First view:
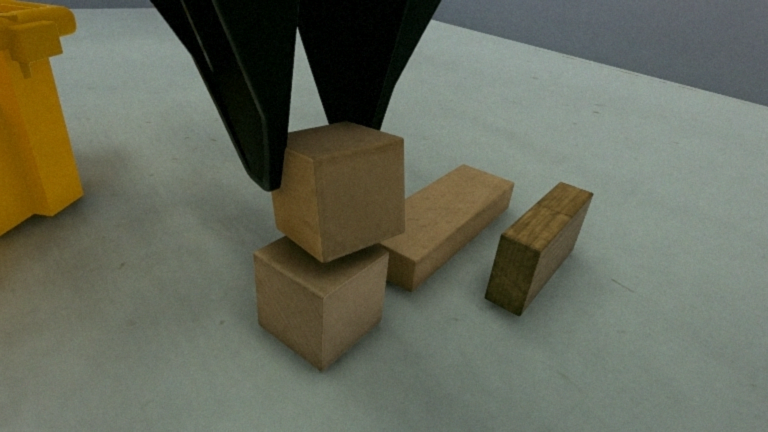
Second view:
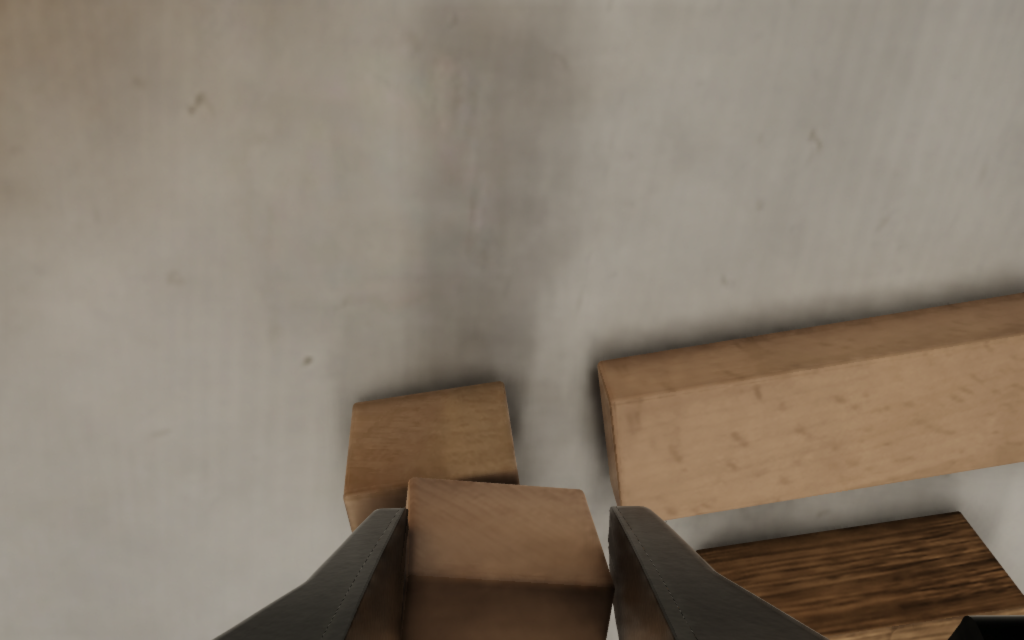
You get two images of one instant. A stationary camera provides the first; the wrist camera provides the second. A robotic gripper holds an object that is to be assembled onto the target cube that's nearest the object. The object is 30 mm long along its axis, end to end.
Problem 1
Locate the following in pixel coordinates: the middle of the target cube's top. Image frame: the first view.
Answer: (322, 251)

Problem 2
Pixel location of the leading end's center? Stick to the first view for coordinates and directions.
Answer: (339, 231)

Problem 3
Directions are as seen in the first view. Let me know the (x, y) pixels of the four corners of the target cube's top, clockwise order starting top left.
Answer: (250, 251), (322, 214), (391, 250), (323, 298)

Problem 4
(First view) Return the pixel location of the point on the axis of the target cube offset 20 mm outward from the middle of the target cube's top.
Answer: (324, 193)

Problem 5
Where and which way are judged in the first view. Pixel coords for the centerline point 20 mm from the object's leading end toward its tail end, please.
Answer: (334, 170)

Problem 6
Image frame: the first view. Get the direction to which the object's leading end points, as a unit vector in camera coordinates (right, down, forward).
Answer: [0.03, 0.91, 0.41]

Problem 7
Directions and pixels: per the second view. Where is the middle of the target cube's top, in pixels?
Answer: (443, 551)

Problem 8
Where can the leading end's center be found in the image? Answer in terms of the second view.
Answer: (487, 558)

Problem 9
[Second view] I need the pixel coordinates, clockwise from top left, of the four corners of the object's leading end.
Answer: (408, 474), (584, 487), (560, 637), (393, 628)

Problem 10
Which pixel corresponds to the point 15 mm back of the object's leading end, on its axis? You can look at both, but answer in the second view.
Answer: (493, 609)

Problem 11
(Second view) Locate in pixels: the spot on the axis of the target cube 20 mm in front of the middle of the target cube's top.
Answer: (446, 635)

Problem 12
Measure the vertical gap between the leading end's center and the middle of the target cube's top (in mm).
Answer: 3.8 mm

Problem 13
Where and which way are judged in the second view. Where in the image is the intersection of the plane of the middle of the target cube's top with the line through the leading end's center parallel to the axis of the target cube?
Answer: (485, 544)

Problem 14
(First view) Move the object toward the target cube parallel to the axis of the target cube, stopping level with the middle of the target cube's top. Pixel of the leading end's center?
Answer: (339, 241)

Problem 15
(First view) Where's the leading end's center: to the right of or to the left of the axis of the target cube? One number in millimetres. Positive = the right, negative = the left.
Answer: +5.0

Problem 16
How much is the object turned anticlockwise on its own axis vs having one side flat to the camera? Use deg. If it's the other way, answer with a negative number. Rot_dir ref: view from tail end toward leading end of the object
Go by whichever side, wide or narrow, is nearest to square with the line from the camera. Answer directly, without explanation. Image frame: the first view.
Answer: +30

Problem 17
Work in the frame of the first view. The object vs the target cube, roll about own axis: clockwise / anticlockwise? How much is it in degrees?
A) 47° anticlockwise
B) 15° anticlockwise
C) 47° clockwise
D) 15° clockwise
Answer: D

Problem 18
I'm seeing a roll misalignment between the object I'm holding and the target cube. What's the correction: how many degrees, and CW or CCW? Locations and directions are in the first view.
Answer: 15° CCW

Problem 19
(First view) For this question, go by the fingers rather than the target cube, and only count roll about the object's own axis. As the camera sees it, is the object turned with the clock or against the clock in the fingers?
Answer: with

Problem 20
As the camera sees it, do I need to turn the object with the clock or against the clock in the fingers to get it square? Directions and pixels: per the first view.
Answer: against

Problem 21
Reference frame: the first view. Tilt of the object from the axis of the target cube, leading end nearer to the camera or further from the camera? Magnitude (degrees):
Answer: Nearer, 7°

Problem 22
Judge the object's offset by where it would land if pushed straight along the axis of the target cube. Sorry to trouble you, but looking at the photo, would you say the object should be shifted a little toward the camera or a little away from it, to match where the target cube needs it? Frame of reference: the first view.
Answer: toward
